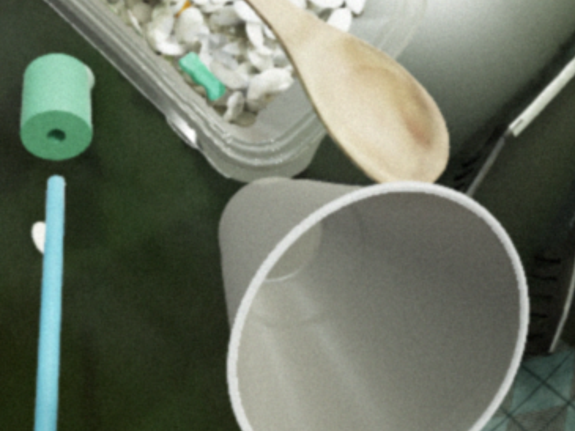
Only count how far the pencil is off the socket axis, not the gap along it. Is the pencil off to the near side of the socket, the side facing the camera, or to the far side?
near

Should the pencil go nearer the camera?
No

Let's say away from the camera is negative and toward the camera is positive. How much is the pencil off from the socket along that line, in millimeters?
+6.1 mm
